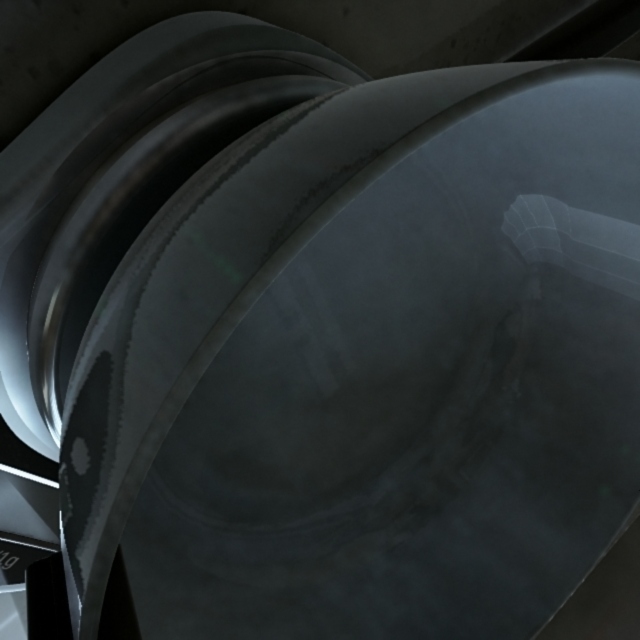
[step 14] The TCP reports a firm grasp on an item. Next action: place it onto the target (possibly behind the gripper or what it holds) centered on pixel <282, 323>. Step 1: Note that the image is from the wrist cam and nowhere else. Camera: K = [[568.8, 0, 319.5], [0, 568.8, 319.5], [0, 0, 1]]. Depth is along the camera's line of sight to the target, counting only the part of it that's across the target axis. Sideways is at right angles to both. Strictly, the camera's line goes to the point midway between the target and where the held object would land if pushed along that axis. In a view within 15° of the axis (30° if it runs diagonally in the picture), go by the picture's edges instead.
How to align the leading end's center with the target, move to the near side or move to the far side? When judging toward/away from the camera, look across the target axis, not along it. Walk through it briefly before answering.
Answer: Leading end at [327, 357], target at [282, 323]
Gap along the axis ≈ 14.4 mm
Pushed straight on, it lands at [299, 333]
Its miss has a component of 19.7 px to the far side
Scale that way ≈ 1.96 px/mm
Offset = 19.7 / 1.96 = 10.1 mm
So: Near side
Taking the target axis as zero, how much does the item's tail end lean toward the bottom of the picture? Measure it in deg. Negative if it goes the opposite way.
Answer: -1
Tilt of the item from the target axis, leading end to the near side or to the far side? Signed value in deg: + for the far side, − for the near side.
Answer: 10
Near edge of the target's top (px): [120, 186]
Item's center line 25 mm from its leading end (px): [377, 397]
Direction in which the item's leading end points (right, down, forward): [-0.54, -0.41, 0.73]
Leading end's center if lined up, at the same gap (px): [310, 347]
